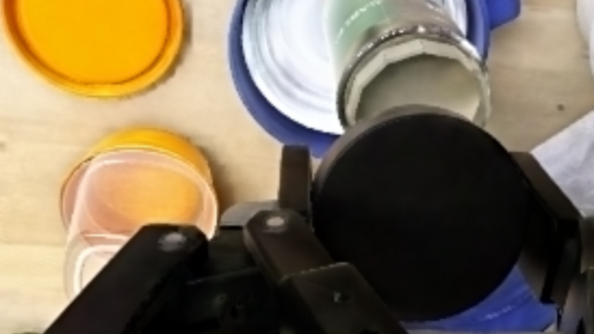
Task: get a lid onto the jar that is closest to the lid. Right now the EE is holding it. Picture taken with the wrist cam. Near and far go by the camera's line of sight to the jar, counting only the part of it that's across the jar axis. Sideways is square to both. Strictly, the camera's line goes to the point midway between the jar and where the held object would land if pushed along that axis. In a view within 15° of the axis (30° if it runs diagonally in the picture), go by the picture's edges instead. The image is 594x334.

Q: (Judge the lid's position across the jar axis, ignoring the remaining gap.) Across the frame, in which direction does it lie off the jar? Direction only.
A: left
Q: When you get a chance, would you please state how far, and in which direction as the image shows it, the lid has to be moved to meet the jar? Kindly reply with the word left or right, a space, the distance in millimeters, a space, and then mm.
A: right 10.6 mm
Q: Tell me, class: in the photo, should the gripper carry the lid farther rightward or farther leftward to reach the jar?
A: It should carry it farther rightward.
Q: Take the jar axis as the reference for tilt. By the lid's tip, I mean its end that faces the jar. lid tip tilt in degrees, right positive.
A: -6
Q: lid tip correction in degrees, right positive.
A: 6
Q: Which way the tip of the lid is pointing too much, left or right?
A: It points too much to the left.
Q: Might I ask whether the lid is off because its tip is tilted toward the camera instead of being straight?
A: No
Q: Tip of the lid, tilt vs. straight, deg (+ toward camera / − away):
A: -19°
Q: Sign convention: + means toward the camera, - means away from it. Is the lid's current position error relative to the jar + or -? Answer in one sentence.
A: The error is +.
